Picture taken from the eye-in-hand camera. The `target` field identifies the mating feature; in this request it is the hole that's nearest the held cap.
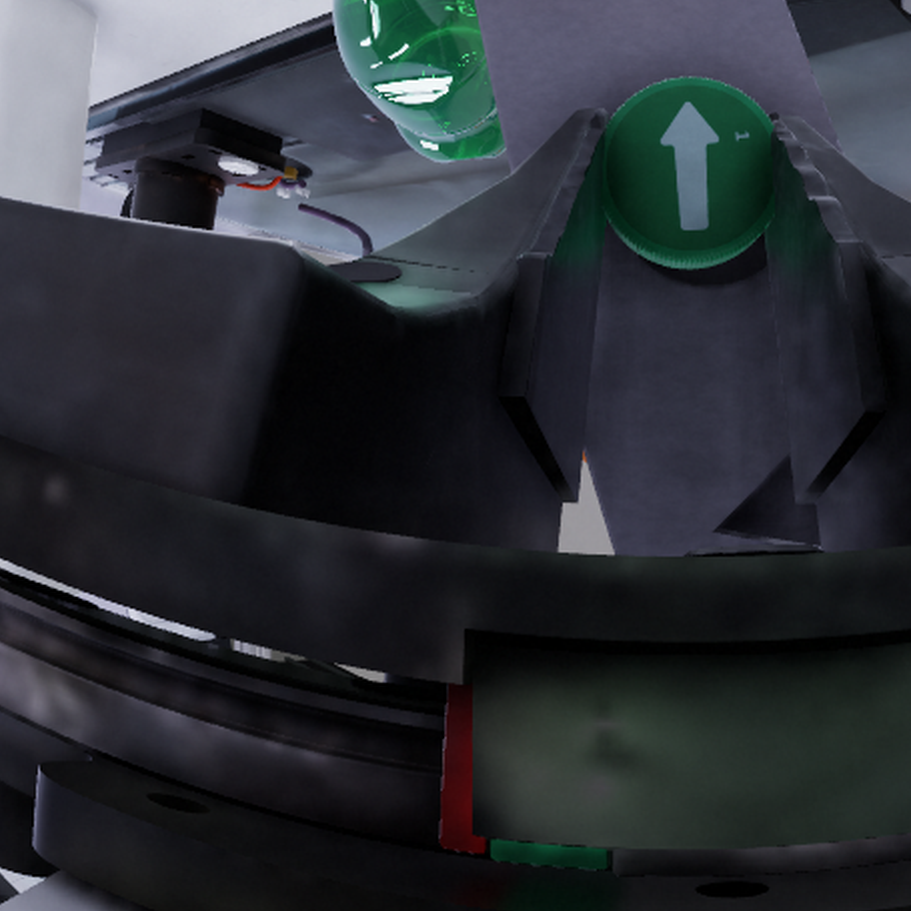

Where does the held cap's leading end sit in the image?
(688, 180)
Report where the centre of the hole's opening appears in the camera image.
(707, 196)
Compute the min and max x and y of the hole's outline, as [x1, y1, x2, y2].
[615, 109, 798, 286]
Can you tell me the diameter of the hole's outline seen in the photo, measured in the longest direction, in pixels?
184 px
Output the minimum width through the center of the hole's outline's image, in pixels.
176 px
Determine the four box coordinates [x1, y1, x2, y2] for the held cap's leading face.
[598, 93, 777, 268]
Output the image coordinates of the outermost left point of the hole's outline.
(614, 195)
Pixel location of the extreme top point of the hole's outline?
(706, 109)
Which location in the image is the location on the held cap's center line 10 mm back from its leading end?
(690, 169)
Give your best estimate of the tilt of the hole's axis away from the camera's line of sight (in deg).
14°
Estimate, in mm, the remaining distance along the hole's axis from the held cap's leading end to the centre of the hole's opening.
Unclear when looking along the axis: probably 8 to 25 mm. A look from the side would settle it.
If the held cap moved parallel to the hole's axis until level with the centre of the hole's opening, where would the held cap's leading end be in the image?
(686, 202)
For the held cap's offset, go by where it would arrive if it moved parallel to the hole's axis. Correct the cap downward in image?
No
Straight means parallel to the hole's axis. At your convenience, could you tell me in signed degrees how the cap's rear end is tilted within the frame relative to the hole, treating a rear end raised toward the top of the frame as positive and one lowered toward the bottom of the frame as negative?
-6°
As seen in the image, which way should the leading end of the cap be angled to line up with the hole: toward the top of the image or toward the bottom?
bottom
